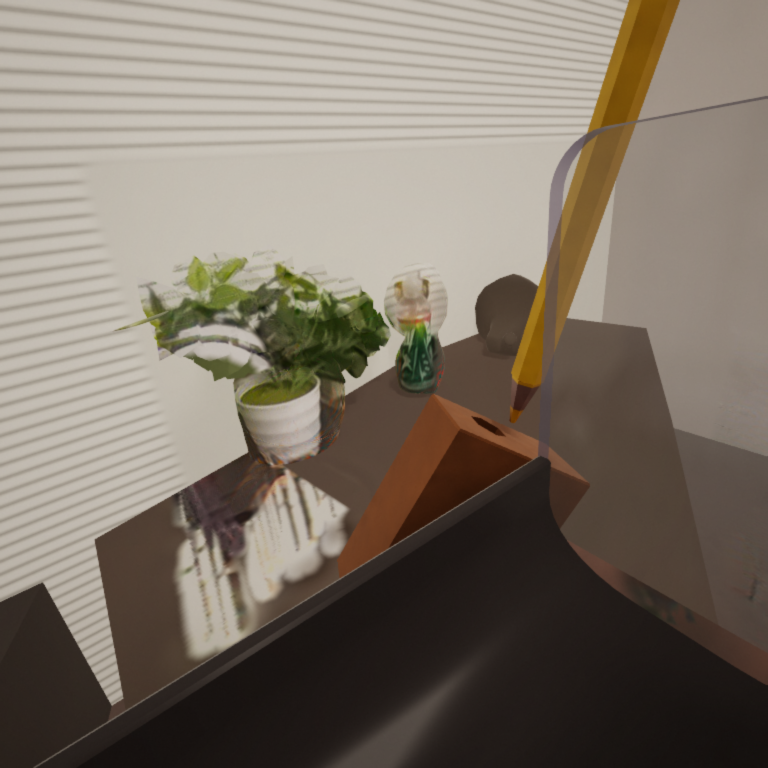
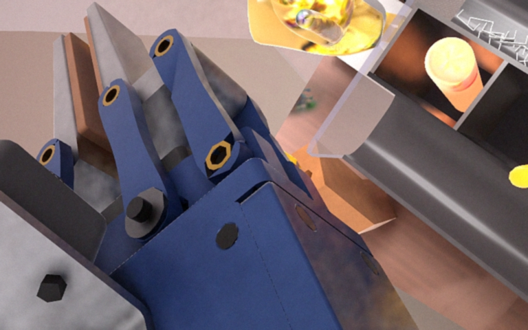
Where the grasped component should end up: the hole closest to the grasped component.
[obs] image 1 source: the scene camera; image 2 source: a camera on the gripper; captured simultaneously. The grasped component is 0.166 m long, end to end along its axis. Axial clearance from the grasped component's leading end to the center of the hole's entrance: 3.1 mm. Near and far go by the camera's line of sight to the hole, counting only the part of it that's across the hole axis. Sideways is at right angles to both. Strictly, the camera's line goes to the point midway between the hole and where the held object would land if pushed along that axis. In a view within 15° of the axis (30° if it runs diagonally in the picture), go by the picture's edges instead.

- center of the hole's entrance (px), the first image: (488, 426)
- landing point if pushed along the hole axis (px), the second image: (303, 170)
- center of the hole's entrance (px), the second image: (306, 176)

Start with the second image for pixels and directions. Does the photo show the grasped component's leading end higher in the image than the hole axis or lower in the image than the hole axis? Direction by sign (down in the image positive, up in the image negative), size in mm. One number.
-1.9

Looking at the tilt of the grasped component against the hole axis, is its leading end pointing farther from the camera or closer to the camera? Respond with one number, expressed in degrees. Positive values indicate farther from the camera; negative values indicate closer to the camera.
+20.9

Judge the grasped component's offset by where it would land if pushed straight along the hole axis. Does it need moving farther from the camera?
No.

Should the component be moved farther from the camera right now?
No
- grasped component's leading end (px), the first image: (512, 421)
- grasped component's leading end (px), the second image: (300, 167)
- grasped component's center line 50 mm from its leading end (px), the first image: (586, 202)

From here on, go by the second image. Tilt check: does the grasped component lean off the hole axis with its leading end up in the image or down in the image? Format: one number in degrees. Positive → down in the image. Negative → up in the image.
-3.7
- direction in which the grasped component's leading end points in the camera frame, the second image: [0.48, 0.26, 0.84]
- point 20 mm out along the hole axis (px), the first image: (533, 352)
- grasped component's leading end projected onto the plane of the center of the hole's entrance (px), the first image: (505, 432)

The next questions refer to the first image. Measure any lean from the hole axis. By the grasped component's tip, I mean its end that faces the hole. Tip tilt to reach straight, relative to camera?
17.6° toward the camera.

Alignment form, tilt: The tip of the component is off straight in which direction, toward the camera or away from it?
The tip is off straight by 17.6° away from the camera.
